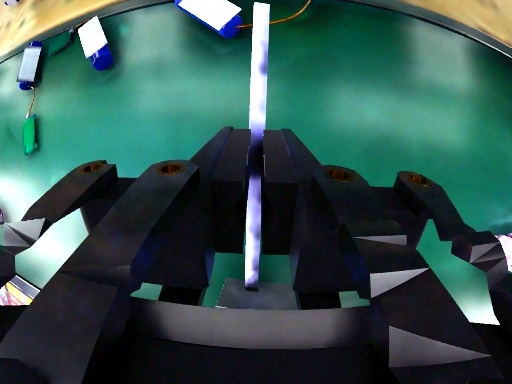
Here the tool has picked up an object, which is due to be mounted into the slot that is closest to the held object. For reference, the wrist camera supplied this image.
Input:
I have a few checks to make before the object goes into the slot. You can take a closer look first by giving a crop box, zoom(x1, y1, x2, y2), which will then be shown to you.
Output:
zoom(200, 220, 300, 320)
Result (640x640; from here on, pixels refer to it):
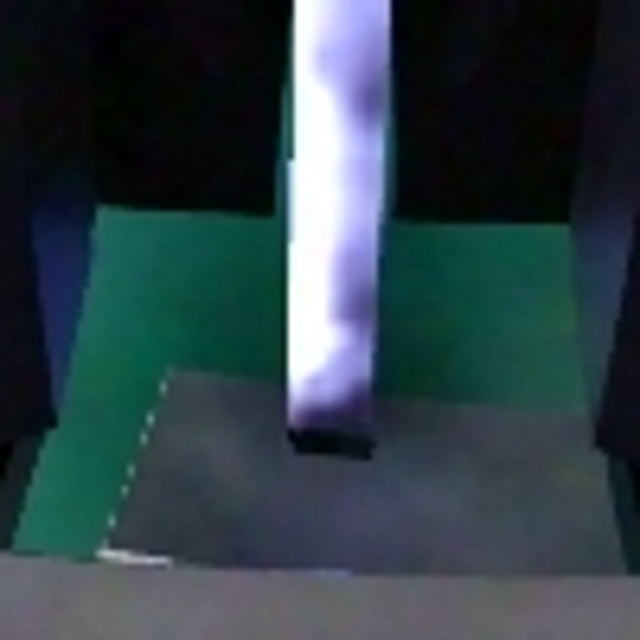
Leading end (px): [329, 420]
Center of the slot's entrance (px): [330, 444]
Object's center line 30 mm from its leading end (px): [340, 112]
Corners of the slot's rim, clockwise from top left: [290, 428], [375, 438], [371, 460], [285, 449]
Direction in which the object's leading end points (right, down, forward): [-0.04, 0.95, 0.30]
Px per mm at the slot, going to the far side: 7.9
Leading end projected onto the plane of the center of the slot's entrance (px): [328, 442]
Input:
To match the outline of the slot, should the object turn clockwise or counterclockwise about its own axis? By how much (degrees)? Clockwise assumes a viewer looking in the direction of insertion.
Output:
Unclear from this view: probably between 44° clockwise and 15° clockwise. I'd look again from closer, or from another side.
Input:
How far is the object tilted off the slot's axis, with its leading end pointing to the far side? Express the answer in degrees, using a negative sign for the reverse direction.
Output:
-4
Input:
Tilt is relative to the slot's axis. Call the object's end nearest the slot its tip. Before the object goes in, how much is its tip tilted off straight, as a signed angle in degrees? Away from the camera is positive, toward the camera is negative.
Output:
-4°
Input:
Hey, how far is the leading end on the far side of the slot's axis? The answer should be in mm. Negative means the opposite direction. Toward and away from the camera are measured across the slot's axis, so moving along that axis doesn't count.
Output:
0.3
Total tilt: 4°
